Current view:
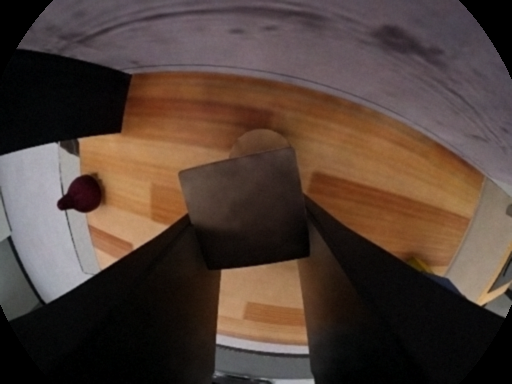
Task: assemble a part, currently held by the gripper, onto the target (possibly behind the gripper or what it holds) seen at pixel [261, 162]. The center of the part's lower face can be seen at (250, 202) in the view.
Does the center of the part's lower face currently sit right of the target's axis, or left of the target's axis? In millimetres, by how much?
2.4 mm left
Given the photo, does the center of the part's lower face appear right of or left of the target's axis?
Left
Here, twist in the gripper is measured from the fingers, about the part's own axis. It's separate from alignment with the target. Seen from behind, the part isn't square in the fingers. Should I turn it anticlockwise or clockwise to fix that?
clockwise
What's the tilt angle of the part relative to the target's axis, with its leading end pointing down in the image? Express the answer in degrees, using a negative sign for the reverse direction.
5
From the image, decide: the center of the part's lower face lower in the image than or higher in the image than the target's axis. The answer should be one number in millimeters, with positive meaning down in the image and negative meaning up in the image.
7.9
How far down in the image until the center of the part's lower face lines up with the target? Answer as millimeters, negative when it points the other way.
-7.9
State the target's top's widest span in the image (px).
67
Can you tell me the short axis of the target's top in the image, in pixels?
65
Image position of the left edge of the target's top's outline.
(228, 162)
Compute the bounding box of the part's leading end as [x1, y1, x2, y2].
[194, 146, 302, 249]
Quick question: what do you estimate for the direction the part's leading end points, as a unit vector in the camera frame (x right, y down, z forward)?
[0.05, -0.23, 0.97]
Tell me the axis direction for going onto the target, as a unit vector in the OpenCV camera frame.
[0.07, -0.30, 0.95]
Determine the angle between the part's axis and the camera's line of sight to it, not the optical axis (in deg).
17
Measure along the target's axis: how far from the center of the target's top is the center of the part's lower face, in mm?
Can't tell exactly when looking along the axis: probably 23 to 34 mm. A look from the side would settle it.
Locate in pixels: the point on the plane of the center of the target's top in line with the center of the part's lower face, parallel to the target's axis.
(256, 180)
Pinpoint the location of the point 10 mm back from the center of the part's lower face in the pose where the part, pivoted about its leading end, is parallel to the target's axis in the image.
(246, 216)
